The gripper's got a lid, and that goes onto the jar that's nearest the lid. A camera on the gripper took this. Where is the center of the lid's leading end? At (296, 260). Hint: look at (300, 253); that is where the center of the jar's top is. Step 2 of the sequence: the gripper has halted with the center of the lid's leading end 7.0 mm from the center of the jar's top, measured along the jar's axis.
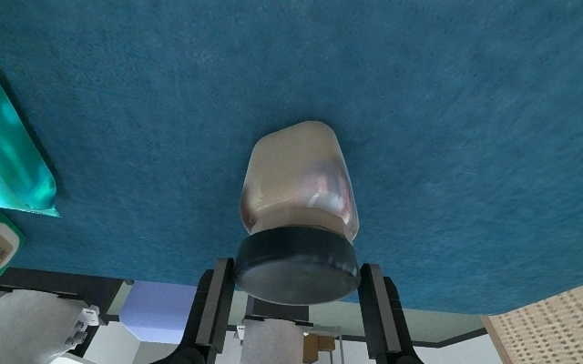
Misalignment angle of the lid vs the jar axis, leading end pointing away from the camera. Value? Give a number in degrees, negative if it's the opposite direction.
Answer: -1.1
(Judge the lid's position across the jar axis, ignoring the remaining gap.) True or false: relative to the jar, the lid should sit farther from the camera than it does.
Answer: True
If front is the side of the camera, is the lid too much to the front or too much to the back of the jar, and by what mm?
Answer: Too much to the front, 5.3 mm.
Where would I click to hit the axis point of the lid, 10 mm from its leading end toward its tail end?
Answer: (296, 278)
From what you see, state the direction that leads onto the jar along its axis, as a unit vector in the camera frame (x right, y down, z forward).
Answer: [0.03, -0.70, 0.71]
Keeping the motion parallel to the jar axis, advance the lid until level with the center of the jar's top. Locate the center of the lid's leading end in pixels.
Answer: (296, 248)
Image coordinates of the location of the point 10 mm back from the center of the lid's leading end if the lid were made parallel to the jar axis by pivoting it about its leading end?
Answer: (296, 278)
